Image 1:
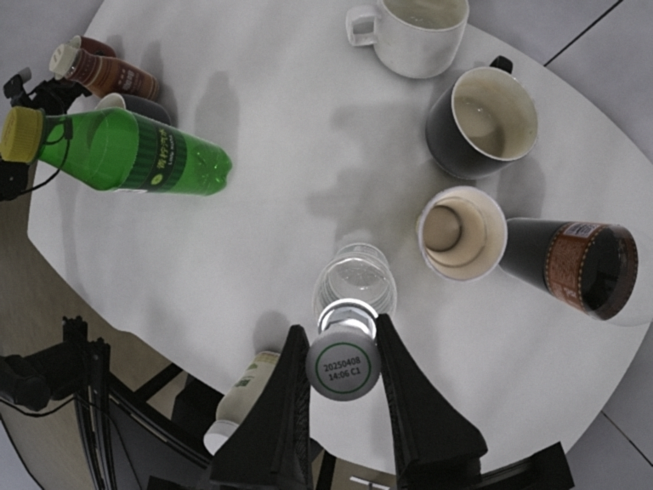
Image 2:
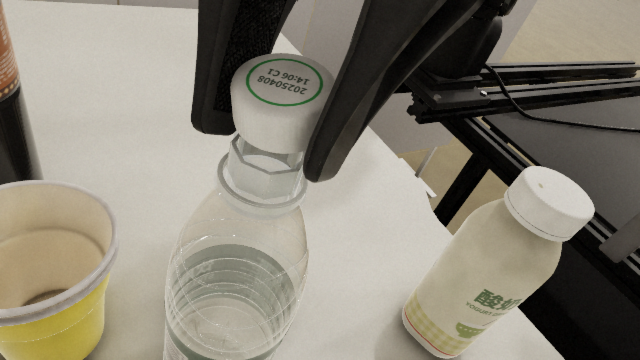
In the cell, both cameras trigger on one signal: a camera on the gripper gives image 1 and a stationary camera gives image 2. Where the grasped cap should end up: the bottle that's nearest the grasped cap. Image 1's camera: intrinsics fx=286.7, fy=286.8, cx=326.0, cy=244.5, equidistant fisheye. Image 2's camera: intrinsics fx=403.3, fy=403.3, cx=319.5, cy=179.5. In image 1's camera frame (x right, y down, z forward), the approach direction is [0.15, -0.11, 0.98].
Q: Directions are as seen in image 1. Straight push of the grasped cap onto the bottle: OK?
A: No. Swing the grasped cap's tail end 2° left and 13° away from the camera, pivoting on its leading end. Move the grasped cap 3 mm toward the camera. Then guide it straight on.

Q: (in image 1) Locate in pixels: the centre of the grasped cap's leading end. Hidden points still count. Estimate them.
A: [343, 358]

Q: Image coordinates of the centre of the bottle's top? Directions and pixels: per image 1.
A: [346, 342]

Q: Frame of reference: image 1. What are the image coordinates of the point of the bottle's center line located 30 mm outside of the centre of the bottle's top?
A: [339, 376]

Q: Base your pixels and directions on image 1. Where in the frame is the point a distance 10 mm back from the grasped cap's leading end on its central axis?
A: [343, 365]

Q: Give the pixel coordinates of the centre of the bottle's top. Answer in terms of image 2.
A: [270, 146]

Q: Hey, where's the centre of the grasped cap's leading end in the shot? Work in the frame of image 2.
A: [283, 118]

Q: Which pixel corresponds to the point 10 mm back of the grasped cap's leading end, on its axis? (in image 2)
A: [284, 92]

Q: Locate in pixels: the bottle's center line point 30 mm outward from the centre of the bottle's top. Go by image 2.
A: [291, 63]

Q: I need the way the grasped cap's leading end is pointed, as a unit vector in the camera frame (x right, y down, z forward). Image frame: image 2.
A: [-0.09, 0.63, 0.77]

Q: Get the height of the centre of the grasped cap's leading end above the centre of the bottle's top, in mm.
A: 10 mm

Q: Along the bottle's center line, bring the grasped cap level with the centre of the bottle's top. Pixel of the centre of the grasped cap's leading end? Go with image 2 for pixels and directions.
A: [277, 142]

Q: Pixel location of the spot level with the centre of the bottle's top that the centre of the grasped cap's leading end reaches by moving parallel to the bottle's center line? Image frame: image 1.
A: [345, 348]

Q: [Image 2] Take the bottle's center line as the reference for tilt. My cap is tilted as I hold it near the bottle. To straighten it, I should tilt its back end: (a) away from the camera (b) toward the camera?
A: a

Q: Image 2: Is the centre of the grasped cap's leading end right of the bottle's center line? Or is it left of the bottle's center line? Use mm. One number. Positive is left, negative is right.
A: -2
